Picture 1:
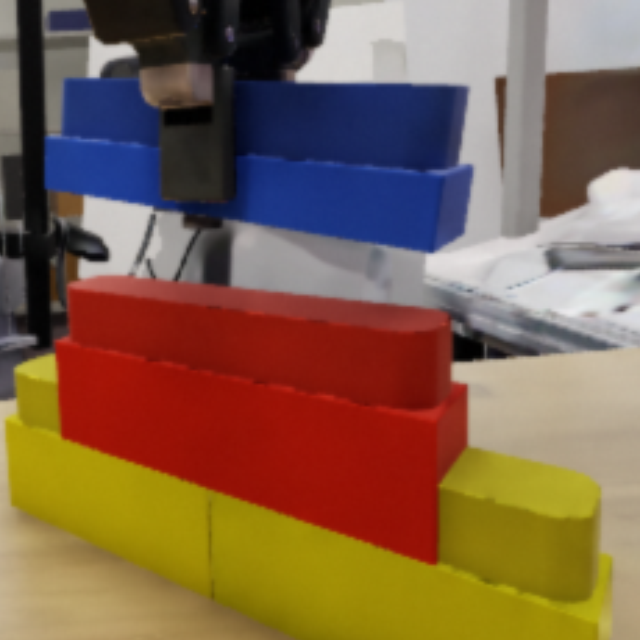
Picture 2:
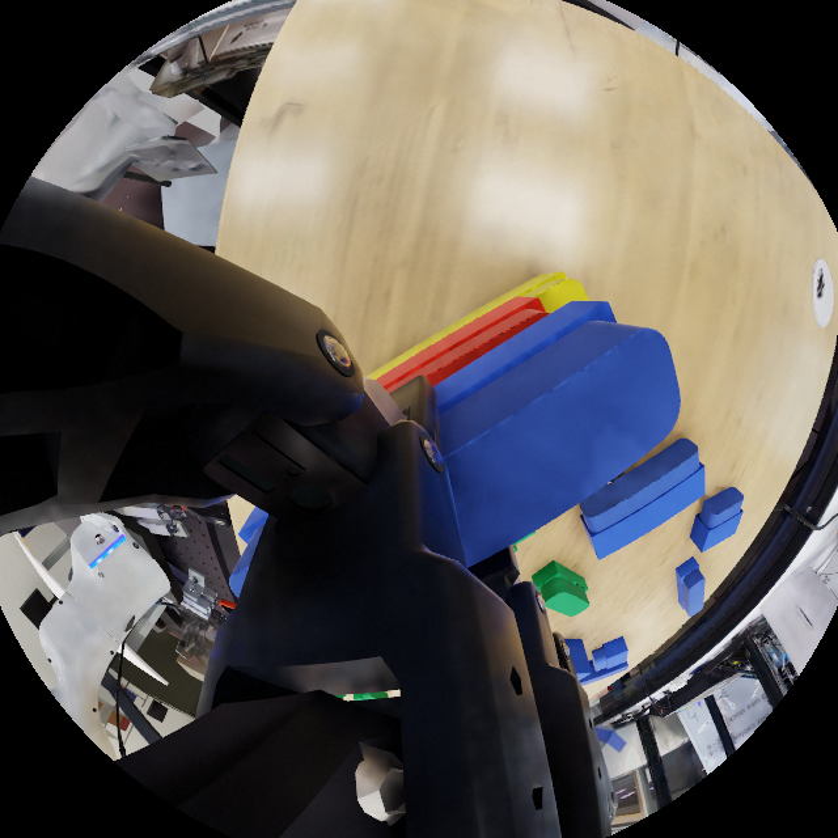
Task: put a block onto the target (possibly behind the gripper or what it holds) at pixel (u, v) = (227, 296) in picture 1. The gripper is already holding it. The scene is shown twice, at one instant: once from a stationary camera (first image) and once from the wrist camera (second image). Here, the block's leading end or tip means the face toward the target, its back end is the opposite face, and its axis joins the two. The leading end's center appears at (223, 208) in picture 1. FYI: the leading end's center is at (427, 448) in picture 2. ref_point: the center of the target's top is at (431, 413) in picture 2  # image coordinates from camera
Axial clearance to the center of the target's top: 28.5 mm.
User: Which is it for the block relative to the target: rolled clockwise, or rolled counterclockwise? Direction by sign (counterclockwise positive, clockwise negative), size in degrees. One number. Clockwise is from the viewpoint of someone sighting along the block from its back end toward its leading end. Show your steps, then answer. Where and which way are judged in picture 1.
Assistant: Across its leading end, its midline runs from (71, 184) to (450, 243)
Matched to the target, that would run from (72, 184) to (449, 244)
So it's rolled about 1° counterclockwise
Answer: +1

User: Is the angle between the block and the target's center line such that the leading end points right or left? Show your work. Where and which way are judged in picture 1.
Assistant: Leading end at (223, 208)
10 mm back along its center line: (225, 176)
If it were straight, that would be at (222, 176)
The difference has a component of 3.4 px right
At about 3.3 px/mm, that's 3.4 / 3.3 = 1.0 mm
Its back end leans asin(1.0 / 10) = 6° that way, so its leading end points left
Answer: Left

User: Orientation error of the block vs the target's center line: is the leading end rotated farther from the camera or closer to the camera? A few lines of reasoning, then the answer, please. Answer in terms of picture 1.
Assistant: If it were straight, the block would be seen about 84° from end-on
It's seen about 80° from end-on
Its back end leans 84 - 80 = 4° closer to the camera, so its leading end points farther from the camera
Answer: Farther
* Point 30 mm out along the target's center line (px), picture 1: (224, 203)
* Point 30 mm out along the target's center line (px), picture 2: (429, 449)
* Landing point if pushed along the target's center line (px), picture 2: (430, 414)
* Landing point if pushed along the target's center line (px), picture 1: (226, 296)

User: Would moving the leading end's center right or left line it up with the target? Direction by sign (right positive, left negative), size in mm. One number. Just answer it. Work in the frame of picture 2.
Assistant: +0.7

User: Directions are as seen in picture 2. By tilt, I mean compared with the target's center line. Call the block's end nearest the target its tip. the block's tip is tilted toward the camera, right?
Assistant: no

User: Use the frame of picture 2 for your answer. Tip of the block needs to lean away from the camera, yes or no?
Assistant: No
